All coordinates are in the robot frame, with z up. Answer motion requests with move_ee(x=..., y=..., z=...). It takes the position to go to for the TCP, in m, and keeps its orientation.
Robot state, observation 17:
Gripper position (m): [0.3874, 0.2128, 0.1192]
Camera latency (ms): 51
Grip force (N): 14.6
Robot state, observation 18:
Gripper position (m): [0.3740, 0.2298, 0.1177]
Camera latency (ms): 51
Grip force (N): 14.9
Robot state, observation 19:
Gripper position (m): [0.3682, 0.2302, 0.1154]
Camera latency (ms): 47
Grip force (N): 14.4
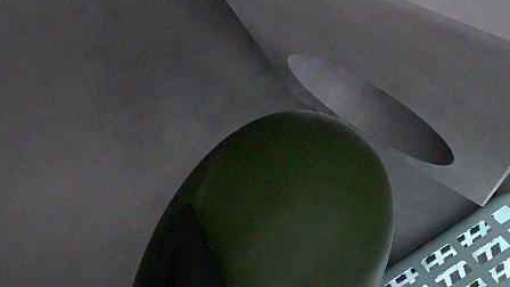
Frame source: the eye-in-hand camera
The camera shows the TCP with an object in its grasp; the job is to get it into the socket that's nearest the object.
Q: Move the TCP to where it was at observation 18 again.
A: move_ee(x=0.3740, y=0.2298, z=0.1177)
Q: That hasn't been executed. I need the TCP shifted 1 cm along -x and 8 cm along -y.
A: move_ee(x=0.3582, y=0.1502, z=0.1154)
